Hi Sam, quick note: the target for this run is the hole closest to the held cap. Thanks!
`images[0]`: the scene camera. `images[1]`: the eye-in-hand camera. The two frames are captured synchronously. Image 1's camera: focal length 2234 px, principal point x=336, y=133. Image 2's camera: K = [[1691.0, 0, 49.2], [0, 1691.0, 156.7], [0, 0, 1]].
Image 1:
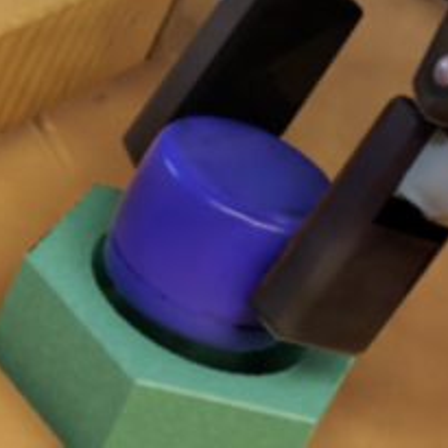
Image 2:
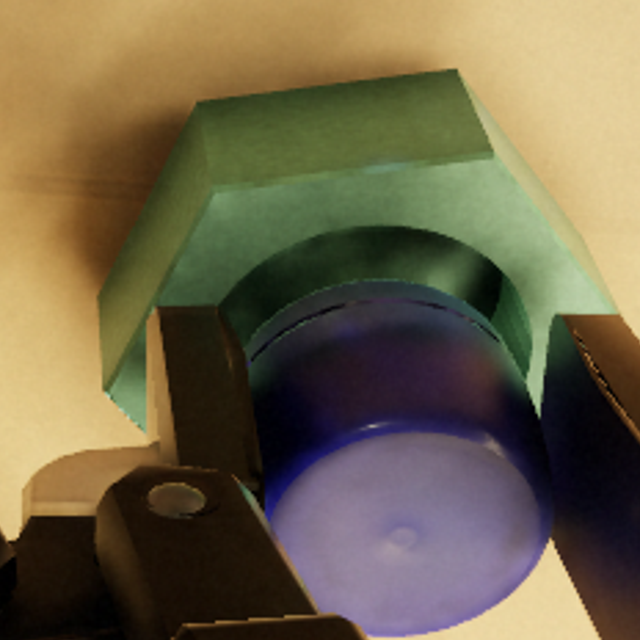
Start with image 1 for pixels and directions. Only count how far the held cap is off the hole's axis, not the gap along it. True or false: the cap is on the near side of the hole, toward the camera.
True
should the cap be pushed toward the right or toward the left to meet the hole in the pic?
toward the right
